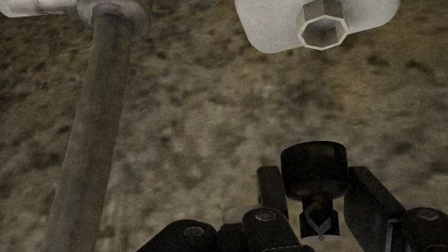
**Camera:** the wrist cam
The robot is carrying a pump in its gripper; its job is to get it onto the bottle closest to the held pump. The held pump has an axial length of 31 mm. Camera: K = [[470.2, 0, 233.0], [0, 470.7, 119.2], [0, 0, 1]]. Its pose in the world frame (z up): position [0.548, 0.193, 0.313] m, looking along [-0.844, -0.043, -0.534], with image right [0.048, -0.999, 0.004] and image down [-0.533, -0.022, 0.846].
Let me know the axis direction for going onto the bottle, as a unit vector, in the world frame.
[0.00, 0.00, -1.00]
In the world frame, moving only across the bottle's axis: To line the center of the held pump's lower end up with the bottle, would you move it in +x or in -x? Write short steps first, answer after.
Move right ≈ 9.1 mm, along [0.27, -0.96, 0.00]
Move away from the camera ≈ -10.5 mm, along [-0.96, -0.27, 0.00]
x: 9.1 × 0.27 + -10.5 × -0.96 = 12.5 mm
=> +x
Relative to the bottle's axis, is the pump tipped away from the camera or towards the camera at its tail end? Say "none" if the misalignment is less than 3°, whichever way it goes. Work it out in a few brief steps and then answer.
Leading end at (312, 152)
30 mm back along its center line: (320, 238)
If it were straight, that would be at (321, 234)
The difference has a component of 5.7 px away from the camera
At about 0.99 px/mm, that's 5.7 / 0.99 = 5.8 mm
Its tail end leans asin(5.8 / 30) = 11° that way, so its leading end points towards the camera
=> Away
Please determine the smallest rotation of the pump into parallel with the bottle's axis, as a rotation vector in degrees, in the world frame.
[-2, 11, 0]
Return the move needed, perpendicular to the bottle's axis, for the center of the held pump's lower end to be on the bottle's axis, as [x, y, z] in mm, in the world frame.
[12.6, -5.9, 0.0]
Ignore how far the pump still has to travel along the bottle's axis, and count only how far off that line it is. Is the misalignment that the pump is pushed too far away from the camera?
Yes
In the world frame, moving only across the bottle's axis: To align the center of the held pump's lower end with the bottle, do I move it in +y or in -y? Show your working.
Move right ≈ 9.1 mm, along [0.27, -0.96, 0.00]
Move away from the camera ≈ -10.5 mm, along [-0.96, -0.27, 0.00]
y: 9.1 × -0.96 + -10.5 × -0.27 = -5.9 mm
=> -y
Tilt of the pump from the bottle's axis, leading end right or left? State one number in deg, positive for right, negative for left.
1
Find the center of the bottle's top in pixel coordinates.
(323, 33)
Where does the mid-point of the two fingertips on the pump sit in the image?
(311, 191)
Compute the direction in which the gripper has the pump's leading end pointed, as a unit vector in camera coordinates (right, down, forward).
[-0.02, -0.93, 0.36]
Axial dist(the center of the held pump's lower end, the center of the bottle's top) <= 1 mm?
No
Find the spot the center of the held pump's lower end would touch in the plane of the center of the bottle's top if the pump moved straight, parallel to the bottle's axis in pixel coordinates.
(302, 54)
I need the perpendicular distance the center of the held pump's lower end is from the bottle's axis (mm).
13.9 mm
